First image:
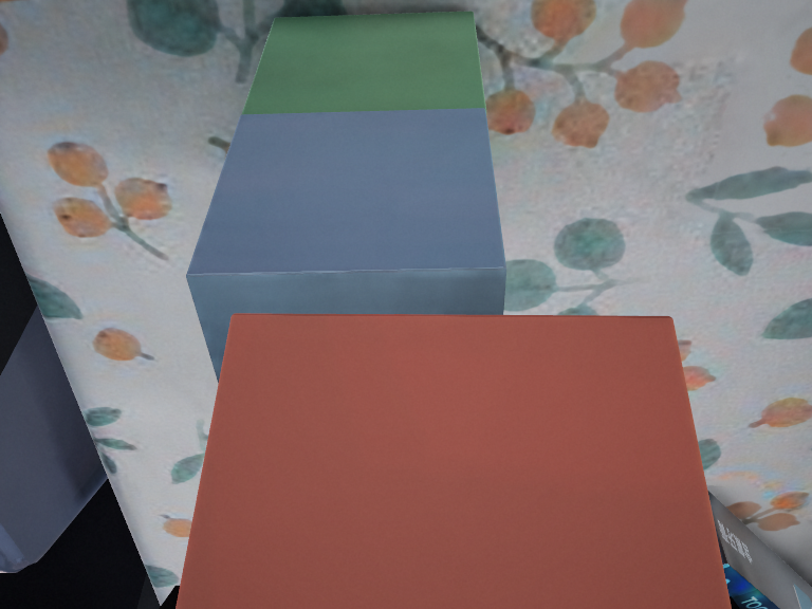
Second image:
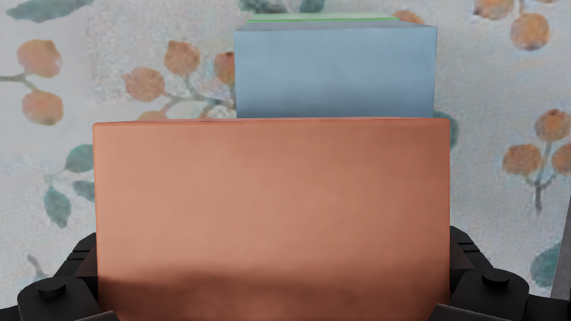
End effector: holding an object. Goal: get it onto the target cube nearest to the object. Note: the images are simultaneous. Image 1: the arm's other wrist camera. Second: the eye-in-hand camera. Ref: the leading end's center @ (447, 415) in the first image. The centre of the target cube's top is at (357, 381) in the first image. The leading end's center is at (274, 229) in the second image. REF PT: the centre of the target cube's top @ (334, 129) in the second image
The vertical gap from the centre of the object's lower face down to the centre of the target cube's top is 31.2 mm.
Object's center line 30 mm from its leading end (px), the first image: (447, 571)
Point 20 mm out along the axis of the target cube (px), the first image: (352, 447)
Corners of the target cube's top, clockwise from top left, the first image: (182, 274), (508, 267), (495, 465), (241, 468)
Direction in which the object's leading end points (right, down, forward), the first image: [0.03, -0.81, 0.58]
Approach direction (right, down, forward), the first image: [0.01, -0.68, 0.73]
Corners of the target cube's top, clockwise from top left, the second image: (231, 28), (439, 25), (429, 222), (239, 225)
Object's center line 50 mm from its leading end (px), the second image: (275, 269)
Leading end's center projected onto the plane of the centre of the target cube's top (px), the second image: (276, 196)
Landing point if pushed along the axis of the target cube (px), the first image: (443, 306)
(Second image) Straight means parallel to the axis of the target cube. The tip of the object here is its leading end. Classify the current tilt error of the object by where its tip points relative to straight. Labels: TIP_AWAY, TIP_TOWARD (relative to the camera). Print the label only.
TIP_AWAY
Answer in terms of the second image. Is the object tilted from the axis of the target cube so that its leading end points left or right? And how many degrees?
Left, 3 degrees
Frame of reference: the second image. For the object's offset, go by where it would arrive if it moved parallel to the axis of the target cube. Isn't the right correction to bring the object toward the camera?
Yes
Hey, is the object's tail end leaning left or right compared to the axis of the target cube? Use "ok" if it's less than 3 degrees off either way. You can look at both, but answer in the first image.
ok
